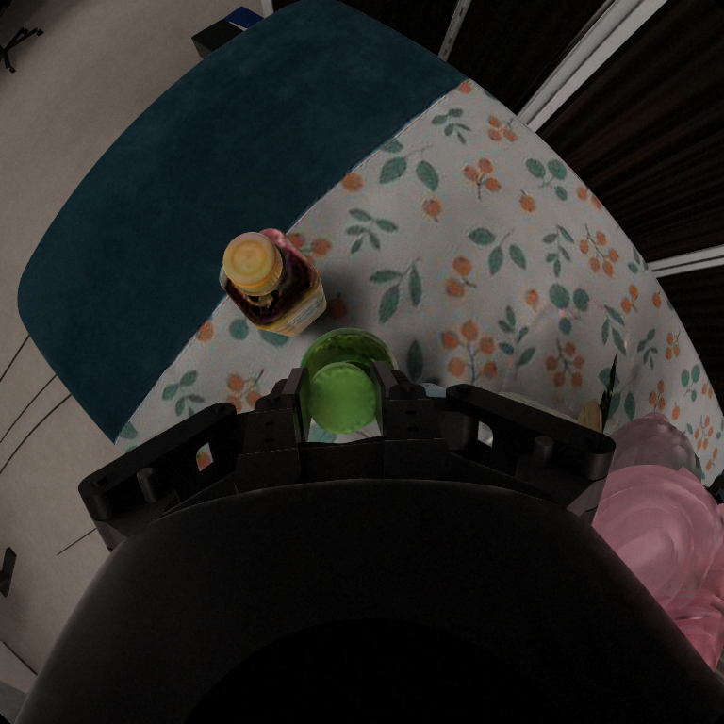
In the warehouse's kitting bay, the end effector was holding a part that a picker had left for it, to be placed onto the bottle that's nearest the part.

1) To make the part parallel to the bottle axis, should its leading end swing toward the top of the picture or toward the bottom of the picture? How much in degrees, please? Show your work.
Leading end at (340, 394)
10 mm back along its center line: (341, 397)
If it were straight, that would be at (340, 397)
The difference has a component of 0.4 px toward the bottom of the picture
At about 2.32 px/mm, that's 0.4 / 2.32 = 0.2 mm
Its rear end leans asin(0.2 / 10) = 1° that way, so its leading end points toward the top of the picture
=> 1° down
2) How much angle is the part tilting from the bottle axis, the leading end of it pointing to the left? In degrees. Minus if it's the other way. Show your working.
Leading end at (340, 394)
10 mm back along its center line: (341, 397)
If it were straight, that would be at (340, 397)
The difference has a component of 0.7 px to the right
At about 2.35 px/mm, that's 0.7 / 2.35 = 0.3 mm
Its rear end leans asin(0.3 / 10) = 2° that way, so its leading end points to the left
=> 2
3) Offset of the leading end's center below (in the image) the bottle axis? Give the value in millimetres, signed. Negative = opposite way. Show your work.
Leading end at (340, 394), bottle at (351, 388)
Gap along the axis ≈ 8.2 mm
Pushed straight on, it lands at (340, 391)
Its miss has a component of 3.1 px toward the bottom of the picture
Scale that way ≈ 2.07 px/mm
Offset = 3.1 / 2.07 = 1.5 mm
=> 1.5
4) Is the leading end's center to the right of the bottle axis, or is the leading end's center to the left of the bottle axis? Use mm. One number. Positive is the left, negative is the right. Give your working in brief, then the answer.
Leading end at (340, 394), bottle at (351, 388)
Gap along the axis ≈ 8.2 mm
Pushed straight on, it lands at (340, 391)
Its miss has a component of 11.1 px to the left
Scale that way ≈ 2.09 px/mm
Offset = 11.1 / 2.09 = 5.3 mm
=> 5.3
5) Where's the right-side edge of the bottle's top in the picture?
(379, 388)
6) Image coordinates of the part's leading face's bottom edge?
(341, 425)
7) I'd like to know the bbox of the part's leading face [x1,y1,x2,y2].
[308, 362, 372, 425]
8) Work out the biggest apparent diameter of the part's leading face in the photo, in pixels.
64
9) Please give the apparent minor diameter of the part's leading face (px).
63
